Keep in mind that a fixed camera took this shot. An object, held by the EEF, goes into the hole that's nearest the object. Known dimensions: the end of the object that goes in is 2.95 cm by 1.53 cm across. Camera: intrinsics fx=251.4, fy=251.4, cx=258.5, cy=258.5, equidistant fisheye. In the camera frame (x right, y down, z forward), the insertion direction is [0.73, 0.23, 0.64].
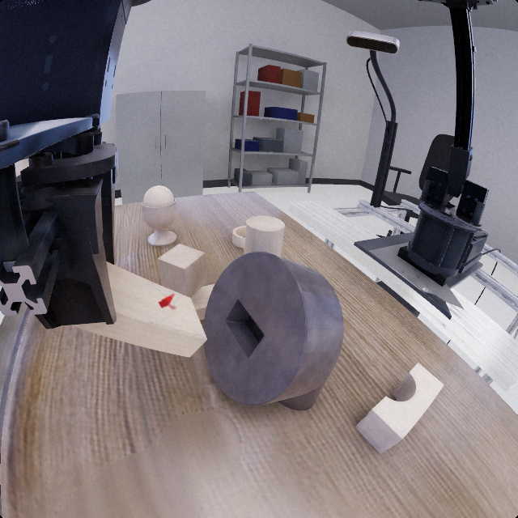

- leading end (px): [190, 326]
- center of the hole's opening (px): [242, 327]
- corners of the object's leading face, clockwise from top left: [191, 297], [208, 339], [190, 358], [176, 315]
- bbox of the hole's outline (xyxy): [225, 298, 264, 358]
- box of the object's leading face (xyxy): [176, 297, 208, 358]
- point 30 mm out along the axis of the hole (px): [197, 323]
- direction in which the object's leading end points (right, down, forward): [0.60, 0.39, 0.69]
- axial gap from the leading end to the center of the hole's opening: 32.5 mm
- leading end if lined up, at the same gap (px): [193, 322]
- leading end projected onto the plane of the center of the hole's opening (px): [240, 330]
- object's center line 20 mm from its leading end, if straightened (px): [153, 322]

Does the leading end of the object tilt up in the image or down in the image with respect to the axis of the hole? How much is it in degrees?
8° down

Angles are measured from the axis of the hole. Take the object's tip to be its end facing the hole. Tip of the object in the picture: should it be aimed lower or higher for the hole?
higher

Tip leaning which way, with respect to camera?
Away from the camera.

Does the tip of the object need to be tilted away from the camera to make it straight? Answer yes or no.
no

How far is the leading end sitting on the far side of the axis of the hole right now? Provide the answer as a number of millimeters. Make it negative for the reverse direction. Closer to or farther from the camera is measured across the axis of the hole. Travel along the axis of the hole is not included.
+2.4

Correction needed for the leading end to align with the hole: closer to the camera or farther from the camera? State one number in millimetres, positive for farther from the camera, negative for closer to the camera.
-2.4

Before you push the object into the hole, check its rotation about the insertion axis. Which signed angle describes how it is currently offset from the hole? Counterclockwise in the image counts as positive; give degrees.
-5°

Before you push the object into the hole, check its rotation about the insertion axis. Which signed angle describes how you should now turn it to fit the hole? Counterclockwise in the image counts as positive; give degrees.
+5°

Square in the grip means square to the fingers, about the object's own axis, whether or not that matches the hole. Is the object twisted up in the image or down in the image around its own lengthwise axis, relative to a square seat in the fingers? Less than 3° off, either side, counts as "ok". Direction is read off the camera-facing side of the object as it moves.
ok
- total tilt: 12°
